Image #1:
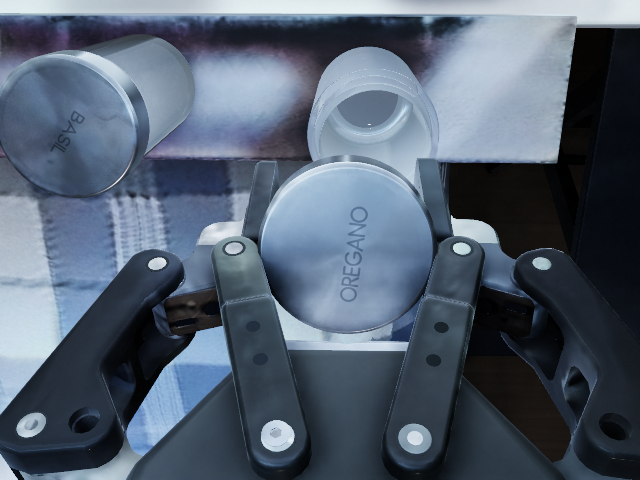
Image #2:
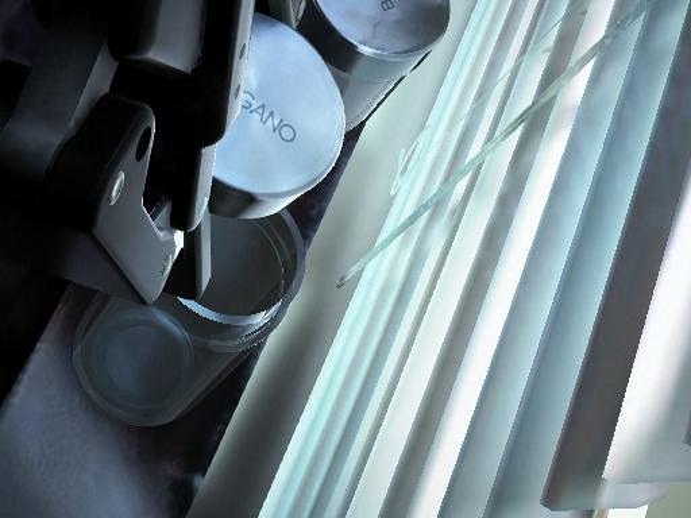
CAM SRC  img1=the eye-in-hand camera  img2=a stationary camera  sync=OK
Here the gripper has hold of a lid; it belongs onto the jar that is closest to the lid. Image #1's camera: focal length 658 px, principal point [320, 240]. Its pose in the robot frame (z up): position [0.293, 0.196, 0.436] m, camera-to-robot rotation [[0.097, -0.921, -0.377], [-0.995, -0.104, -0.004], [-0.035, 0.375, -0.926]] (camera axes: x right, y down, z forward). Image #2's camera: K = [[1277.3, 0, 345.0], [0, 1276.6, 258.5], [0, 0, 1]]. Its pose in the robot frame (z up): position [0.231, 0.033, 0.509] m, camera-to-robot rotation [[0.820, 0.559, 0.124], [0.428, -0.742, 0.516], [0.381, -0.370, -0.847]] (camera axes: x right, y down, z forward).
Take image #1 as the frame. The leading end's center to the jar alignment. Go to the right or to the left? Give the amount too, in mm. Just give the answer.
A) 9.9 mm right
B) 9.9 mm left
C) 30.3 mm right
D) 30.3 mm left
A

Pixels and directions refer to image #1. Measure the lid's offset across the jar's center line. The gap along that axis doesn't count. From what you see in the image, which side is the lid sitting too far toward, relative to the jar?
The left

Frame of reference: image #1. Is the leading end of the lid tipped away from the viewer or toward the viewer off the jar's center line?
away

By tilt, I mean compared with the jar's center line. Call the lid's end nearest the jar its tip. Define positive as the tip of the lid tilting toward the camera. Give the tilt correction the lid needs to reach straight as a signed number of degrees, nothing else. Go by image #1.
6.0

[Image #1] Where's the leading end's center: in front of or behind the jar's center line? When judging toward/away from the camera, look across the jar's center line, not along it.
behind

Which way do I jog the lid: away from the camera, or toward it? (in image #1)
toward

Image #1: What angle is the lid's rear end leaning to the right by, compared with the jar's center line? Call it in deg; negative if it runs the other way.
0.6

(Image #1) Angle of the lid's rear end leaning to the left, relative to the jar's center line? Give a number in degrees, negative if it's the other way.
-0.6
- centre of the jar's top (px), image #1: [374, 146]
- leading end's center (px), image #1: [346, 237]
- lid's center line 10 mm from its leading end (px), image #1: [347, 248]
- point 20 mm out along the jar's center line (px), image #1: [377, 164]
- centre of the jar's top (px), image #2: [231, 249]
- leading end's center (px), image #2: [228, 124]
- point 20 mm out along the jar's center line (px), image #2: [258, 216]
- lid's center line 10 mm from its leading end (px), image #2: [246, 105]
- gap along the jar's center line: 33.9 mm
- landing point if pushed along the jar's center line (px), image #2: [185, 189]
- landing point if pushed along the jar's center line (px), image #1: [346, 197]
